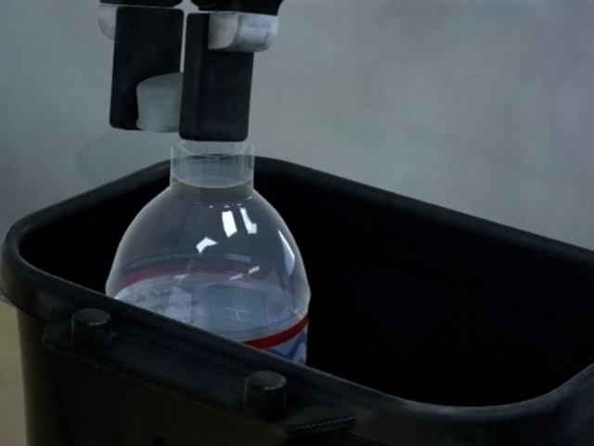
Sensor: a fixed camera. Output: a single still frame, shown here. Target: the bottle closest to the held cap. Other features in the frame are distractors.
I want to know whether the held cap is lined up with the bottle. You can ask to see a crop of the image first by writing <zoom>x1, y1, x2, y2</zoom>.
<zoom>80, 0, 340, 260</zoom>
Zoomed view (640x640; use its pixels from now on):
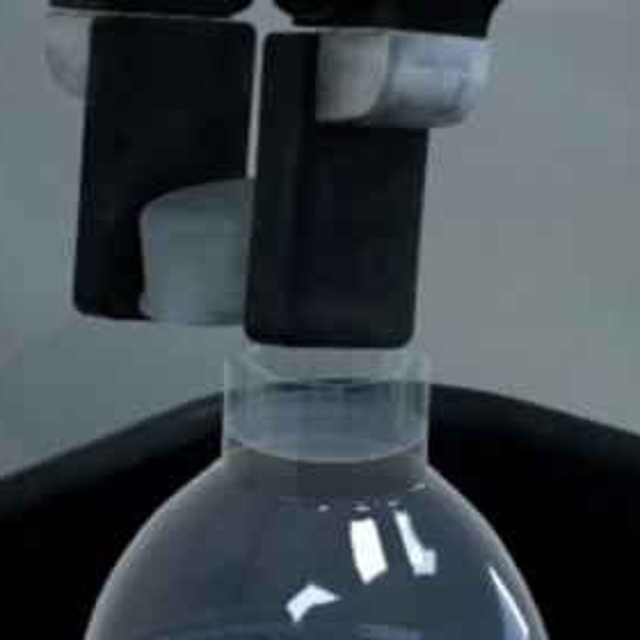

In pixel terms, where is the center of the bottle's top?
(327, 358)

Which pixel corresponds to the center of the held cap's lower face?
(260, 297)

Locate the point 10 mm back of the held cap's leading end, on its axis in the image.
(252, 216)

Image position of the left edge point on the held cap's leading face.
(140, 308)

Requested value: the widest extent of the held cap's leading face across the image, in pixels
240 px

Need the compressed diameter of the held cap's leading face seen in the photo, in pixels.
53 px

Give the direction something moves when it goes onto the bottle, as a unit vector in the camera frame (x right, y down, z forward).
[-0.05, 0.93, 0.36]

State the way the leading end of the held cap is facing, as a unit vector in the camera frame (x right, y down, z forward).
[0.09, 0.96, 0.28]

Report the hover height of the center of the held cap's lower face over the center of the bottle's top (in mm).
9.7 mm

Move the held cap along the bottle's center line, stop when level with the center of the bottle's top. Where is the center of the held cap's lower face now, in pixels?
(258, 372)

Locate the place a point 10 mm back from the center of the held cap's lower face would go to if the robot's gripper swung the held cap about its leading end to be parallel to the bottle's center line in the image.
(262, 218)

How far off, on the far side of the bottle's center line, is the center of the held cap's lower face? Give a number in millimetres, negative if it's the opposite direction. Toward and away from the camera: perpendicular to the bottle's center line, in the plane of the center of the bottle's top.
-6.0

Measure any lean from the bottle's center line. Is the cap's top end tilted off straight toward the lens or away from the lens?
Away from the lens, 5 degrees.

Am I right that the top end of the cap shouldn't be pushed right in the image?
No

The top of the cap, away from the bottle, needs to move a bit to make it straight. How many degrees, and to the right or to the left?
8° to the right
